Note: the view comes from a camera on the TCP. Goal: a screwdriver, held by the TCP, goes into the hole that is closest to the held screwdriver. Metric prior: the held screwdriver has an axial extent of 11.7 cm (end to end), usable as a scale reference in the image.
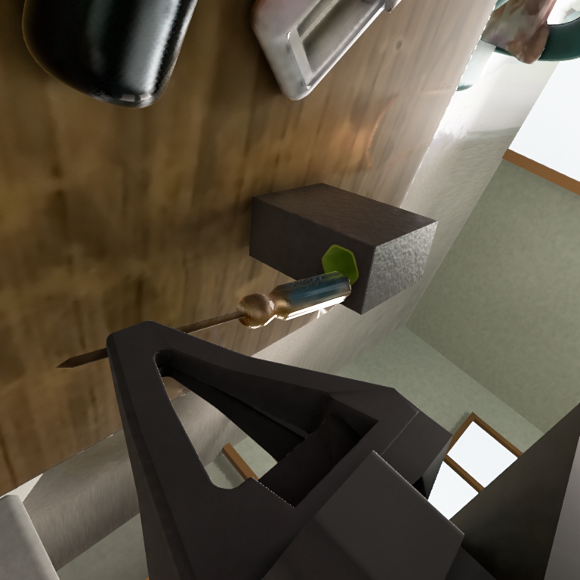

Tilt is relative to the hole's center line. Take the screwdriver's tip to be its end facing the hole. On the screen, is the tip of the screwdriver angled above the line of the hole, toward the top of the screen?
No
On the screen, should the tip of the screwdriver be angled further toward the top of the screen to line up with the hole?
Yes
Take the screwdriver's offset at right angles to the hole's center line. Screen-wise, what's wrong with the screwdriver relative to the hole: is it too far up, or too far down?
It's too far down on the screen.
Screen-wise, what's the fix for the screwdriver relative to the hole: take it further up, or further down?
Take it further up on the screen.
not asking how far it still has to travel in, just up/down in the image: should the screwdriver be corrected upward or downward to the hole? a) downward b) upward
b
